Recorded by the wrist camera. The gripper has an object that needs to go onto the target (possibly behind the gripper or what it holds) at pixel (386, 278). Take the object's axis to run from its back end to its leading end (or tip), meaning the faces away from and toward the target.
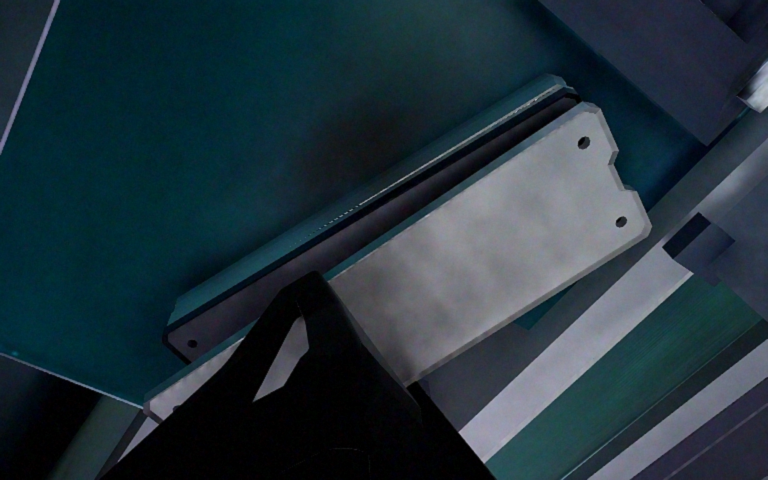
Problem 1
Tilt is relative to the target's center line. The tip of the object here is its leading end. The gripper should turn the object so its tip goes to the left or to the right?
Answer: So the tip goes to the right.
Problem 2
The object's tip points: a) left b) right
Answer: a
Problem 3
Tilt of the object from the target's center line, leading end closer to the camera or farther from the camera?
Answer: farther
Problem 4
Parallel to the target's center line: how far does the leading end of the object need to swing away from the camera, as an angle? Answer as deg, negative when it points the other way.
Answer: -2
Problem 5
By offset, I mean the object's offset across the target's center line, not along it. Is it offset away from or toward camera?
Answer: Away
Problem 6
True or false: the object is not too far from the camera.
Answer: False
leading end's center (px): (396, 311)
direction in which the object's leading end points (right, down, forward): [-0.18, -0.45, 0.87]
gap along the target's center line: 18 mm
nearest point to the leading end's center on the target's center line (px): (388, 309)
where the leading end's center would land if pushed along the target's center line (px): (393, 279)
